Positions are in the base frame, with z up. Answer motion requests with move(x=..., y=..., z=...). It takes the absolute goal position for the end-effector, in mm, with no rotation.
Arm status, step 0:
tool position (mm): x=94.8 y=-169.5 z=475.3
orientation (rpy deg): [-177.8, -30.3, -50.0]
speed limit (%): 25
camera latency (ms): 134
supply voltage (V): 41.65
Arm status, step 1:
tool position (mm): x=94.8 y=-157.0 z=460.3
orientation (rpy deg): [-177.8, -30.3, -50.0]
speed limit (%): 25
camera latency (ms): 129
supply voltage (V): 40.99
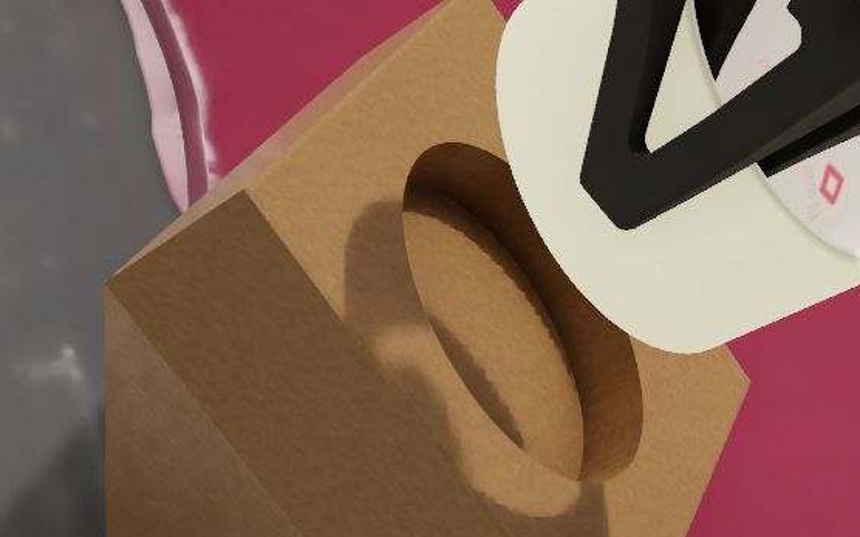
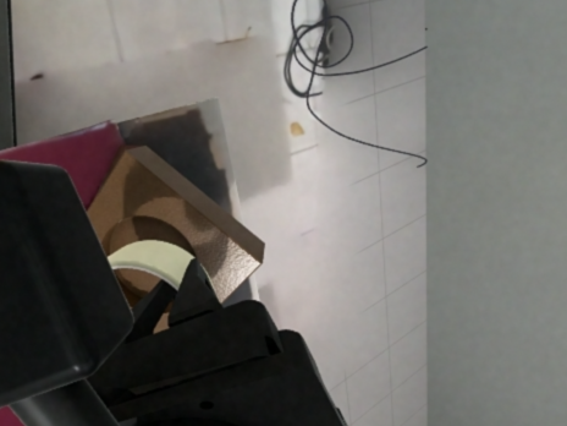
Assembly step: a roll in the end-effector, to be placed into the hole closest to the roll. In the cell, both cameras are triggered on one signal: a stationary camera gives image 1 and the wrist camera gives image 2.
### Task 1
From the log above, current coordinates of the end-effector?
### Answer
x=94.8 y=-157.0 z=460.3
